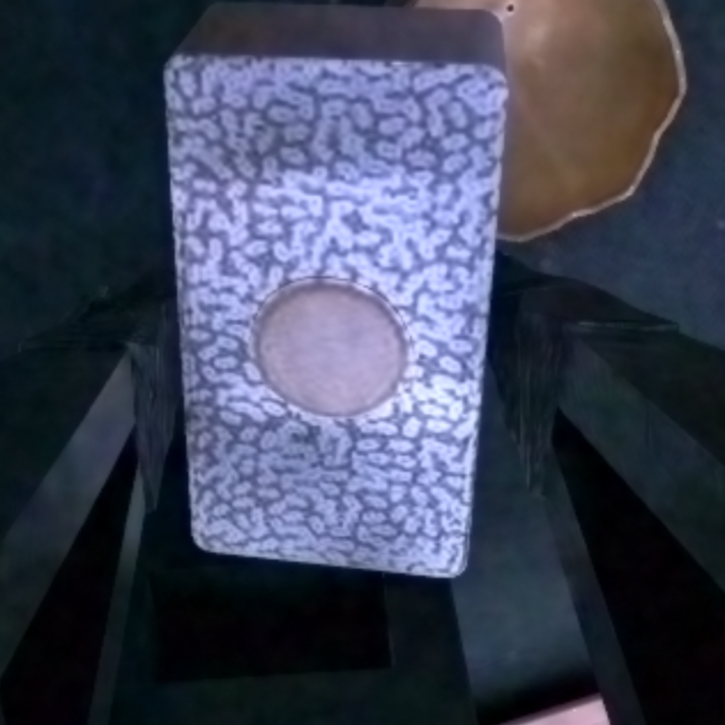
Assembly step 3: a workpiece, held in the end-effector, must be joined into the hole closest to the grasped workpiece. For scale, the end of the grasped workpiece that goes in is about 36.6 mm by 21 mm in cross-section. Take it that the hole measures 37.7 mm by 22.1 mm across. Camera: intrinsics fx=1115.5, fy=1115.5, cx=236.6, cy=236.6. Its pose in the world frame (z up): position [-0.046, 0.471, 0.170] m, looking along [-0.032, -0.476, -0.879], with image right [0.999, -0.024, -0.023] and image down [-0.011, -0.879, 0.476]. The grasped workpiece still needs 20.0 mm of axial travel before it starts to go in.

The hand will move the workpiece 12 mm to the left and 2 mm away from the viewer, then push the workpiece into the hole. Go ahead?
No. Swing the workpiece's rear end 5° to the left, pivoting on its leading end. Twist it 9° anticlockwise, as seen from its rear end. Then make that move, and guide it straight in.

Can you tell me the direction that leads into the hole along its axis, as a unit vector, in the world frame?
[0.09, -1.00, 0.00]

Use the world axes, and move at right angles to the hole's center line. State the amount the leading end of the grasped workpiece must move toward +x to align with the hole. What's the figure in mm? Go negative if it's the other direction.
-12

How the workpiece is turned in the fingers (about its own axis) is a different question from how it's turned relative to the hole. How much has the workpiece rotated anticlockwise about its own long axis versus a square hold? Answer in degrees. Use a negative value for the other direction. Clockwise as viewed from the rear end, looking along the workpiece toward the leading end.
-8

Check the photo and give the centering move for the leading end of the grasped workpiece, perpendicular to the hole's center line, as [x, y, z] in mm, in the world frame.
[-12.1, -1.2, -1.0]

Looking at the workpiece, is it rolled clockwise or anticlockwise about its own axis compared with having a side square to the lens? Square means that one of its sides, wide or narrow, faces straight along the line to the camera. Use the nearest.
Clockwise

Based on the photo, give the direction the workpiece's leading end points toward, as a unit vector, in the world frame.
[0.00, -1.00, 0.01]
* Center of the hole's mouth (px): [263, 615]
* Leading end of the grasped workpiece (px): [333, 514]
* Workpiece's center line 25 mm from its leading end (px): [337, 367]
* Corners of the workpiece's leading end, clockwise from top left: [223, 455], [462, 478], [463, 582], [194, 553]
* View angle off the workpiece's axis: 48°
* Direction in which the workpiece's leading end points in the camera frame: [0.02, 0.88, 0.47]
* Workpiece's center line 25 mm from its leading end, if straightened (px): [318, 369]
